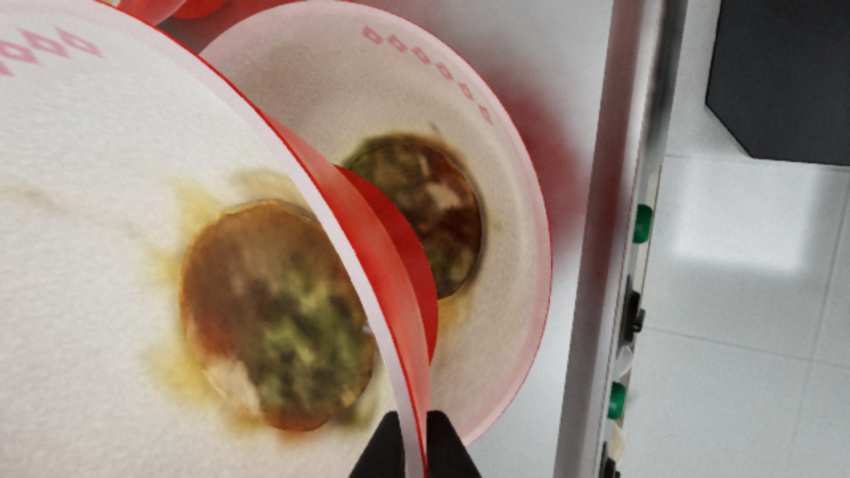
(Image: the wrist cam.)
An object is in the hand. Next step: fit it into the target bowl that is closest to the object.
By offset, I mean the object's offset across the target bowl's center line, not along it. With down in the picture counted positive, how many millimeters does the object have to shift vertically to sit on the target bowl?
-15.8 mm
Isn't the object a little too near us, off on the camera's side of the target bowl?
No
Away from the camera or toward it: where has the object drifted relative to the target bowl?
Away from it
